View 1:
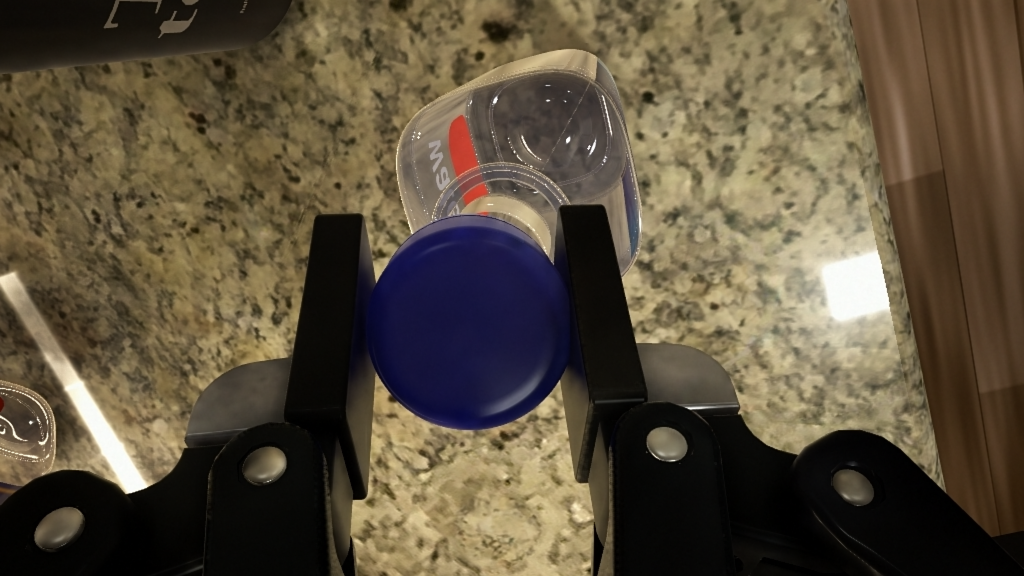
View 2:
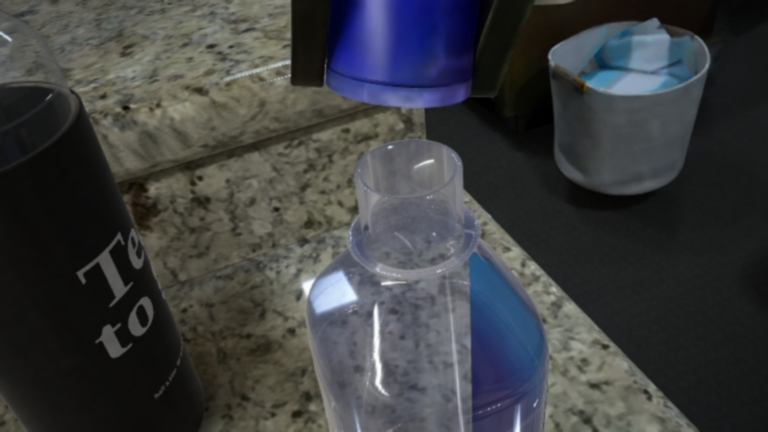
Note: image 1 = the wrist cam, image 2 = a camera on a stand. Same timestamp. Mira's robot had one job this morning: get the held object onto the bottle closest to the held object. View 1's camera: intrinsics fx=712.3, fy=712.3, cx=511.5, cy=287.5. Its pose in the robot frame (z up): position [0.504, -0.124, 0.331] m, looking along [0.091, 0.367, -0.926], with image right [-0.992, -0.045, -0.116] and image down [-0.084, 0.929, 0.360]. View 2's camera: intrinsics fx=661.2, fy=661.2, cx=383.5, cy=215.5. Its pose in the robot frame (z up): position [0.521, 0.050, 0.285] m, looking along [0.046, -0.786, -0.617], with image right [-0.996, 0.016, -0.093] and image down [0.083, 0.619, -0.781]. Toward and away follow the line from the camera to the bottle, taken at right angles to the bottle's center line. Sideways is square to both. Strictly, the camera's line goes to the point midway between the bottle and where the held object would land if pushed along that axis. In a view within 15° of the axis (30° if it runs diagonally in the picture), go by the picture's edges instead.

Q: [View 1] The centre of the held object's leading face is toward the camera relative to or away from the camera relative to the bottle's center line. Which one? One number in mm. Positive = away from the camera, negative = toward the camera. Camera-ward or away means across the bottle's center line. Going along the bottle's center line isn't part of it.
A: 0
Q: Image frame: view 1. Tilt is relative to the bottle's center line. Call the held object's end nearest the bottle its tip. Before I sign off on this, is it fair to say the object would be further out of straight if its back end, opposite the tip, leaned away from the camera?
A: No
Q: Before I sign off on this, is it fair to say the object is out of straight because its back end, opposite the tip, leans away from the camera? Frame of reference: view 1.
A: No
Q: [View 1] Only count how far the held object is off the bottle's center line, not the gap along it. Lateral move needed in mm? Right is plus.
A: 1 mm
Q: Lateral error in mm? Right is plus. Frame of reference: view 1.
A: -1 mm
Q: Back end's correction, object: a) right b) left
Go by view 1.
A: b
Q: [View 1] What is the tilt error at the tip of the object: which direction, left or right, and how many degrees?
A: Left, 5°
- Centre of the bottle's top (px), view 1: (491, 264)
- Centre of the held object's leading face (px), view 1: (470, 303)
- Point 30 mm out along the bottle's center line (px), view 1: (464, 326)
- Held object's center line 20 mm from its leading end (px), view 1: (471, 329)
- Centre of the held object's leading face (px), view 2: (397, 86)
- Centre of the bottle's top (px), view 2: (407, 168)
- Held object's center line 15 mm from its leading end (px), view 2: (403, 13)
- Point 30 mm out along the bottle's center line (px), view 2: (397, 46)
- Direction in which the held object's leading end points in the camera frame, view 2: [-0.07, 0.90, 0.44]
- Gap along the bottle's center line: 21 mm
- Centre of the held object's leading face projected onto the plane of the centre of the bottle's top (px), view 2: (405, 167)
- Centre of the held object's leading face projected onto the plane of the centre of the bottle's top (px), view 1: (488, 263)
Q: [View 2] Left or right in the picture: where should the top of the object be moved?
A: Left
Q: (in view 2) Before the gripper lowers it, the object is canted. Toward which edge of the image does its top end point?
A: Right
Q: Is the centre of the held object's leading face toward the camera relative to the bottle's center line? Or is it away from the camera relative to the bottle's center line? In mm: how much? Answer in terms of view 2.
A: 0 mm
